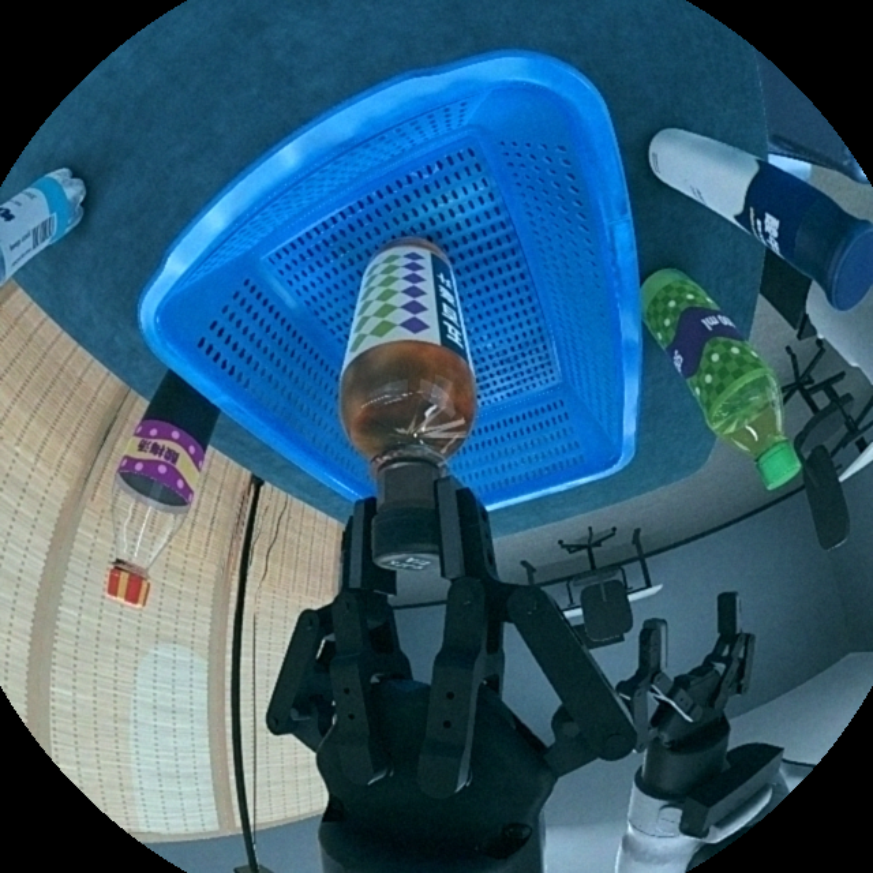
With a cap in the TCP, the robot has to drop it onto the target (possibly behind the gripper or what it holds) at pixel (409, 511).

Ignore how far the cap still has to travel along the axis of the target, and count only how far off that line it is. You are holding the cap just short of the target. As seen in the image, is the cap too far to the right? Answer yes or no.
Yes
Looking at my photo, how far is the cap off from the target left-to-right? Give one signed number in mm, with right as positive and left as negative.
+0.8 mm
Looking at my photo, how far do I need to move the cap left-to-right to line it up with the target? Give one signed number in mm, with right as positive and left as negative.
-0.8 mm
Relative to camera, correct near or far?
Near
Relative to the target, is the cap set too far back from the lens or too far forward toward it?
Too far back from the lens, 3.3 mm.
